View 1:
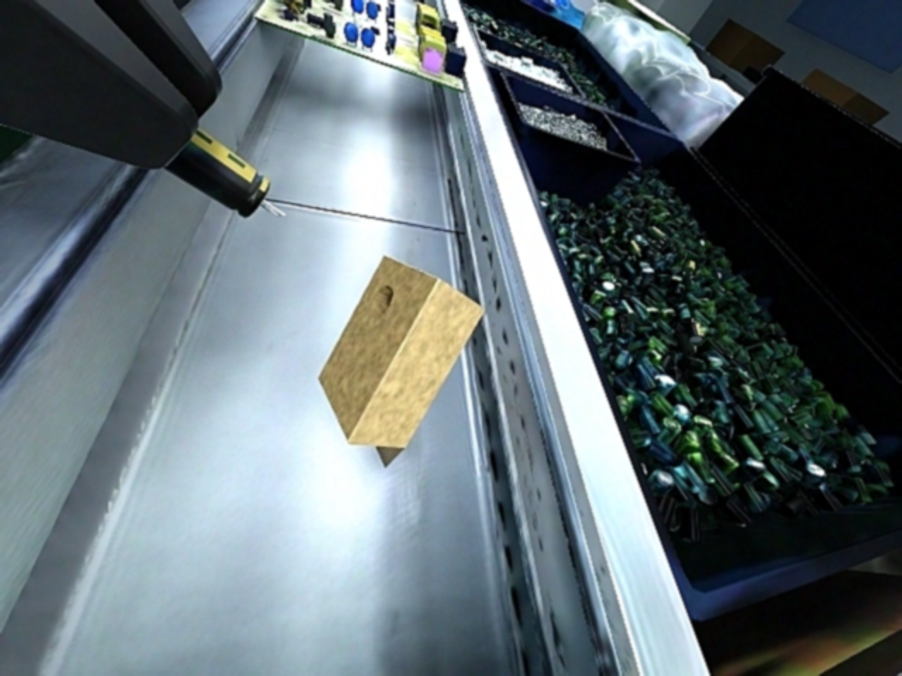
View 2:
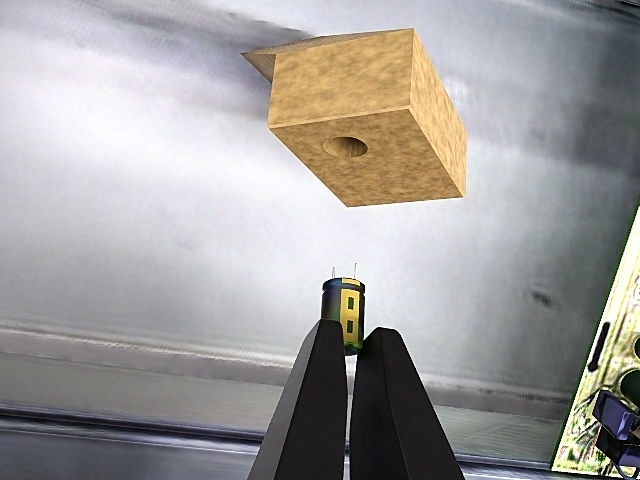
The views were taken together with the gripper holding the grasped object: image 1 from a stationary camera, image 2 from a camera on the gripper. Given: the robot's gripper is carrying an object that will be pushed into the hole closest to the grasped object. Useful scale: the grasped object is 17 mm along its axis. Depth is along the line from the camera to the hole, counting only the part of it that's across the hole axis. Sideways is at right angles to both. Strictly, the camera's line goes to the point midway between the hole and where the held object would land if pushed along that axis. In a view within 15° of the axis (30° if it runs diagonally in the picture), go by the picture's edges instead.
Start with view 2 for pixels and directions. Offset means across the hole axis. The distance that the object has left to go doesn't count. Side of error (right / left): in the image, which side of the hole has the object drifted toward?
Right
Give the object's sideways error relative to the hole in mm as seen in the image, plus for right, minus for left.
+1.9 mm
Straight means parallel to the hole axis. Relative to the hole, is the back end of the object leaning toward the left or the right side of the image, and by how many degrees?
Toward the right side, 2 degrees
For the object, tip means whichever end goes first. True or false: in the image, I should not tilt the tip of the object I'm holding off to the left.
True
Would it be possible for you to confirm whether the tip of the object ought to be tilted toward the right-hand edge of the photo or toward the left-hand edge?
It ought to be tilted toward the right-hand edge.
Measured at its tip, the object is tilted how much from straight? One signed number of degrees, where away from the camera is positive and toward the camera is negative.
+6°
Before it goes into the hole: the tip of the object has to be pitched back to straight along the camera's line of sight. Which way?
Toward the lens
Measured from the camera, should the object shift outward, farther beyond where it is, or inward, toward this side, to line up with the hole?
Outward
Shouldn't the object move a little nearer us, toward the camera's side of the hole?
No
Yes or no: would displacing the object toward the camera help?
No
